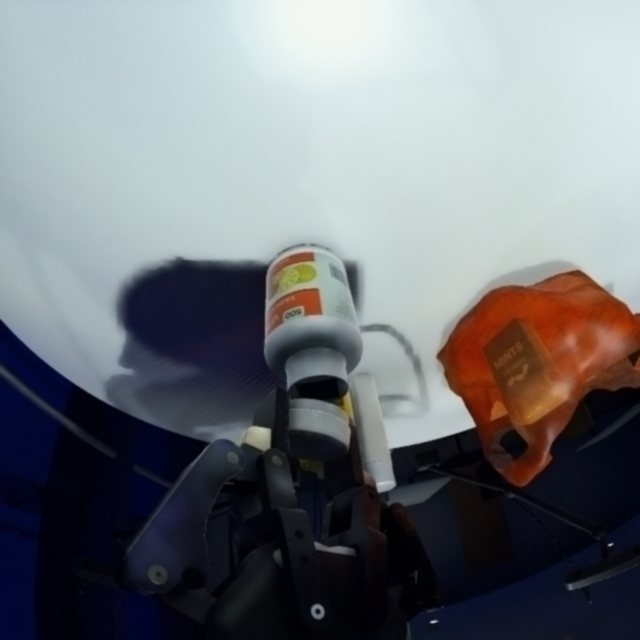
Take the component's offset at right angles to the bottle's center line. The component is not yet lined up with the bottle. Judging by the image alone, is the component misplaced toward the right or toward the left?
Toward the left

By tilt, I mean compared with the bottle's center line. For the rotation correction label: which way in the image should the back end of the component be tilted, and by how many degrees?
Right, 13°

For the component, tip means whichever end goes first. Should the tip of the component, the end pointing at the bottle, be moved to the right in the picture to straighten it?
No

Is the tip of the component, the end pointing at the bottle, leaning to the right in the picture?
Yes

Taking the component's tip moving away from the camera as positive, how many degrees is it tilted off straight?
3°

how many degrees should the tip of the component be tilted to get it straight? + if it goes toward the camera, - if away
+3°

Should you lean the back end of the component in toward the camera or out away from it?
away

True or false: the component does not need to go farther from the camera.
True

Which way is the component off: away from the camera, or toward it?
away

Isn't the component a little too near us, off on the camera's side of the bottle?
No
